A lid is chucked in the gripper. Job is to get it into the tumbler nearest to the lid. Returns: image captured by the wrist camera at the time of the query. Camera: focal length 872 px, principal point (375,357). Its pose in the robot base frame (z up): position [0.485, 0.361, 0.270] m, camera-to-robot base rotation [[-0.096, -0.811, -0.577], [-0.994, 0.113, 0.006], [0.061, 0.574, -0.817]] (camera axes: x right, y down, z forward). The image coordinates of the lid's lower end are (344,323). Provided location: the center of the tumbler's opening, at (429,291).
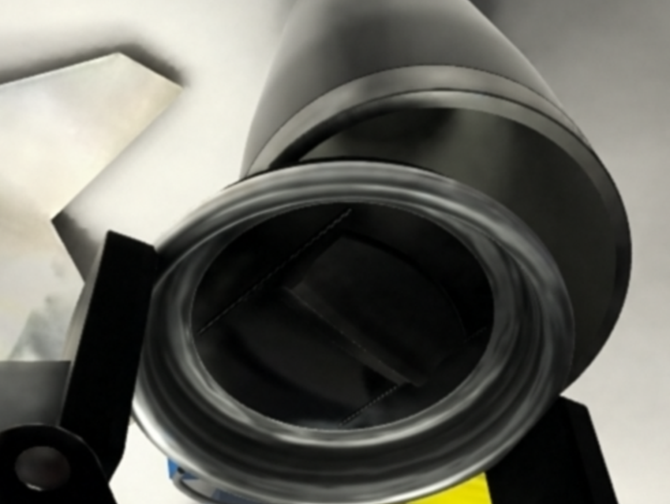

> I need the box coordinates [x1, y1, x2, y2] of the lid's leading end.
[143, 151, 538, 450]
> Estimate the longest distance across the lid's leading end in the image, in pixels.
395 px
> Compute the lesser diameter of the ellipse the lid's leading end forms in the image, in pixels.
298 px
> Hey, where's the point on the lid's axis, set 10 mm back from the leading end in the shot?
(346,365)
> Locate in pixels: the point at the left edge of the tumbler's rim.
(243,317)
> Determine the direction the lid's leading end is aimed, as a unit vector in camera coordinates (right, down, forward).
[-0.07, -0.69, 0.72]
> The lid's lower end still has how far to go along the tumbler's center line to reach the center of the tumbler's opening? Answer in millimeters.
9.5 mm
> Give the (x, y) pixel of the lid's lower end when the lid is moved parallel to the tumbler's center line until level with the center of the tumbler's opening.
(342,293)
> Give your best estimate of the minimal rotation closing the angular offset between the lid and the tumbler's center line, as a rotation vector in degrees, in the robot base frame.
[0, 9, 0]
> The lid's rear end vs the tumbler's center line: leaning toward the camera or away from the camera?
Away
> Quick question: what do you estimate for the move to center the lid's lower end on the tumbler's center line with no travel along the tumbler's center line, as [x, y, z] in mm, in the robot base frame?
[-1.5, -15.1, 0.0]
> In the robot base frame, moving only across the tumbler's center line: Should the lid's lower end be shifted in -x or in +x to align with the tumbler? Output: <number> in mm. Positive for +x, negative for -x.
-1.5
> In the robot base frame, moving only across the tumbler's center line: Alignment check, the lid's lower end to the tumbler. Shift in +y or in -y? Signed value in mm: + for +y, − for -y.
-15.1
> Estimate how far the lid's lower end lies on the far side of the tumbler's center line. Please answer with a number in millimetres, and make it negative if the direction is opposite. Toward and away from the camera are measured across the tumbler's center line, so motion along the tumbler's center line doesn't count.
-1.9
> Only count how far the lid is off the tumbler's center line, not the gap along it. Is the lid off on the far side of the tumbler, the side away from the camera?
No
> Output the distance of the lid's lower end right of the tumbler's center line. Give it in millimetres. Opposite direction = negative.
-15.0
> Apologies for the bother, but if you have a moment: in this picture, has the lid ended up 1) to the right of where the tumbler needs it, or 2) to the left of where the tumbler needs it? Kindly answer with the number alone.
2
